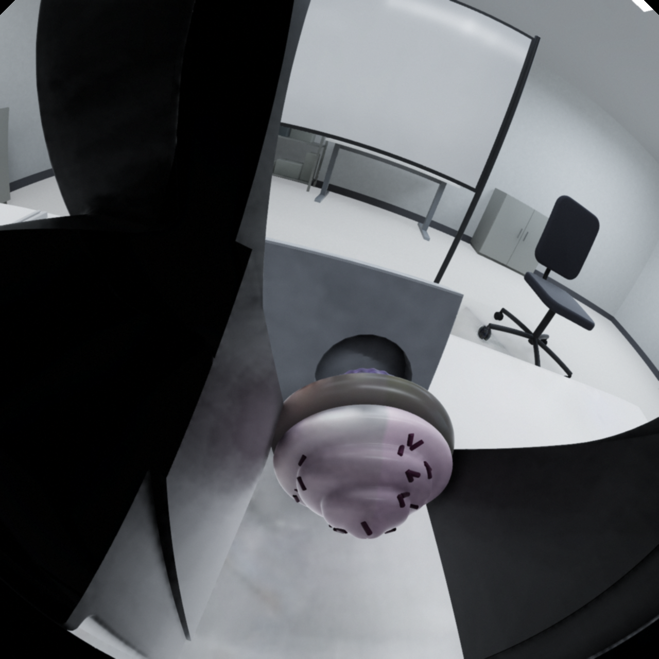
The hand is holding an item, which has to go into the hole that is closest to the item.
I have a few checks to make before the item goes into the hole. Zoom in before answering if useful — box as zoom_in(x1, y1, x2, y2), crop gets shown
zoom_in(220, 300, 560, 640)
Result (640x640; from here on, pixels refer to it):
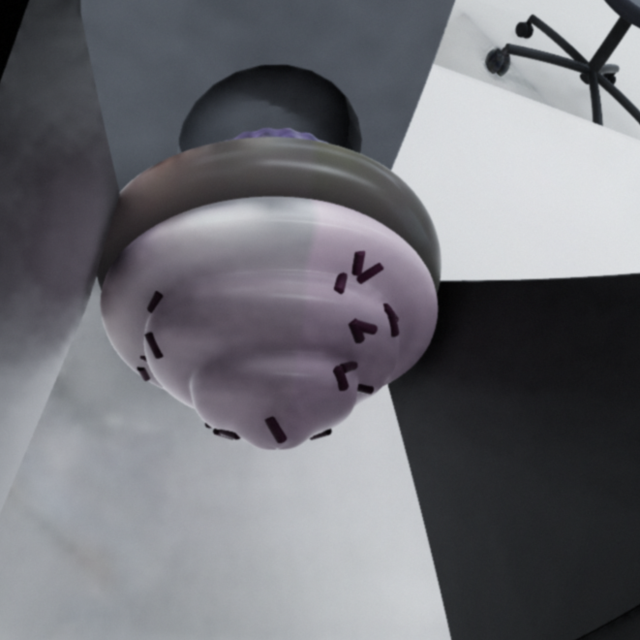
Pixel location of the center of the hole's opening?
[271, 153]
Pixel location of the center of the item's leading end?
[272, 189]
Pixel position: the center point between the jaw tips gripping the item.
[250, 268]
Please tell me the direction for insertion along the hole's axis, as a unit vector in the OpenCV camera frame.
[-0.03, -0.30, 0.95]
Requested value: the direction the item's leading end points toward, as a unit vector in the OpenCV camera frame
[0.07, -0.43, 0.90]
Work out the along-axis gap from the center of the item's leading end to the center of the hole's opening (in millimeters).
19.9
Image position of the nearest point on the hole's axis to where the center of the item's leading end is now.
[284, 200]
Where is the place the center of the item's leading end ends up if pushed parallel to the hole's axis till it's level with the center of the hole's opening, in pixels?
[261, 143]
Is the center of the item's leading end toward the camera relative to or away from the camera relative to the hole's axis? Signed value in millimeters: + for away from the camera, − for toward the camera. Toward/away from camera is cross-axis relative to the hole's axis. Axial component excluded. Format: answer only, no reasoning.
-3.0
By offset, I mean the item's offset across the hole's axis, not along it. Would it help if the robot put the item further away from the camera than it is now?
Yes
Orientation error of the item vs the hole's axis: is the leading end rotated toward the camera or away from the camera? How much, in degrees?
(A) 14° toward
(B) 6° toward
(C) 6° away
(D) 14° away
B
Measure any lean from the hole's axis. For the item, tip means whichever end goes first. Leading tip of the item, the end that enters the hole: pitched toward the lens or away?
Toward the lens
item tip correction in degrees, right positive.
-8
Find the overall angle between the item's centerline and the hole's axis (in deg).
10
